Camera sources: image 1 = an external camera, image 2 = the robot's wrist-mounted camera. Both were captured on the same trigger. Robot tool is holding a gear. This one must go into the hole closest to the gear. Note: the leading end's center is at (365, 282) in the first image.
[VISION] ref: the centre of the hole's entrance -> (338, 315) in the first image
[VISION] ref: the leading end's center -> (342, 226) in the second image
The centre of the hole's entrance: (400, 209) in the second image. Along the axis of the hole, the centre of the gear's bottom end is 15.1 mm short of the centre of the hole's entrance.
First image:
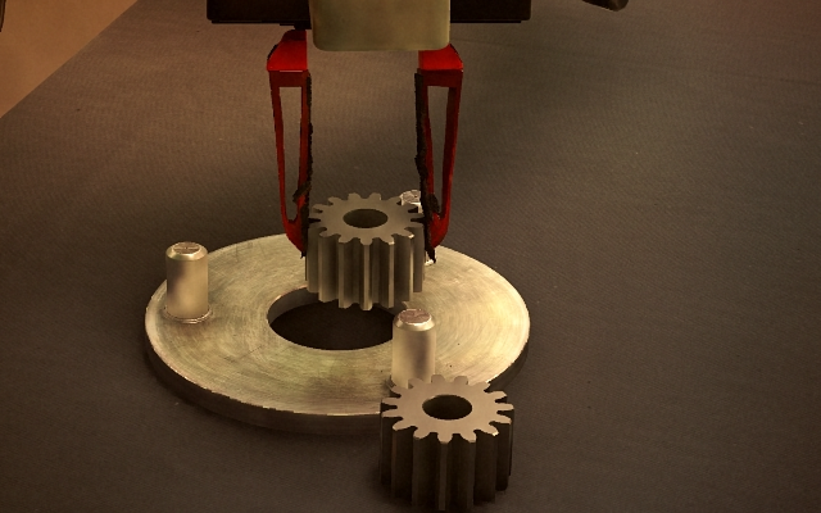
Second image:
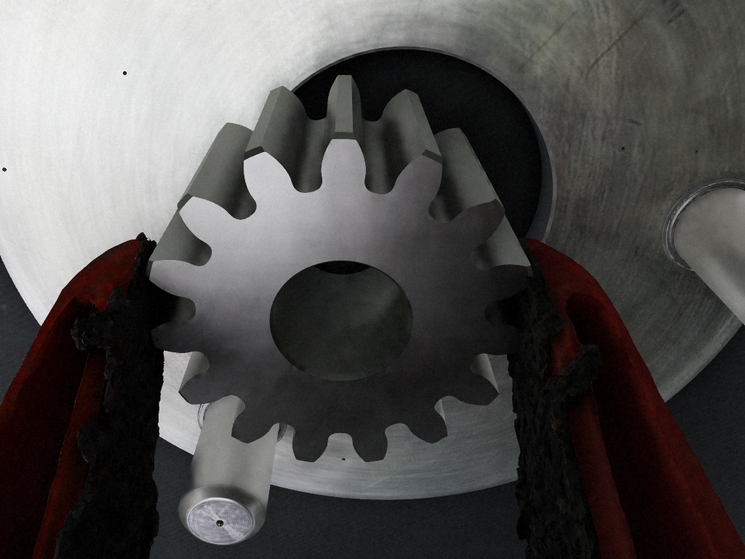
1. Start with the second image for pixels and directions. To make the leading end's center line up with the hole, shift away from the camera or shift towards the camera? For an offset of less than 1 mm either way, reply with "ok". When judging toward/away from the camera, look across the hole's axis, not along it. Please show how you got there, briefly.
The second image: leading end at (342, 226), hole at (400, 209)
The first image: leading end at (365, 282), hole at (338, 315)
Let g be the gap along the axis, d the offset away from the second image's camera, and s the offset to the right in the second image
s ≈ -9.0 mm
In the second image it looks 1.2 mm out along the axis: 0.4 g + 0.91 d + 0.09 s = 1.2
In the first image it looks 11.6 mm out along the axis: 0.88 g + 0.47 d - 0.05 s = 11.6
Solving: g = 15.0 mm, d = -4.4 mm
=> Away
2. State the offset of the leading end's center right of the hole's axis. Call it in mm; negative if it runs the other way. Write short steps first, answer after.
Leading end at (342, 226), hole at (400, 209)
Gap along the axis ≈ 15.1 mm
Pushed straight in, it lands at (344, 187)
Its miss has a component of 55.0 px left
Scale that way ≈ 6.09 px/mm
Offset = 55.0 / 6.09 = 9.0 mm
=> -9.0
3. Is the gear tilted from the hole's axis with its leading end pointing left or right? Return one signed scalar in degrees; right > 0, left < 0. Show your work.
Leading end at (342, 226)
20 mm back along its center line: (341, 299)
If it were straight, that would be at (339, 299)
The difference has a component of 2.1 px right
At about 8.61 px/mm, that's 2.1 / 8.61 = 0.2 mm
Its tail end leans asin(0.2 / 20) = 1° that way, so its leading end points left
=> -1
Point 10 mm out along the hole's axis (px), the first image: (338, 290)
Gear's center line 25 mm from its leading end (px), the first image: (365, 218)
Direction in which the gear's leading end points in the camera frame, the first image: [-0.01, 0.89, 0.45]
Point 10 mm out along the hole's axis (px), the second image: (404, 235)
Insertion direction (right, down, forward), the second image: [-0.02, -0.49, 0.87]
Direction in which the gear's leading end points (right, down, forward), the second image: [-0.03, -0.49, 0.87]
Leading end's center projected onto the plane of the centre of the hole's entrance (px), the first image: (364, 320)
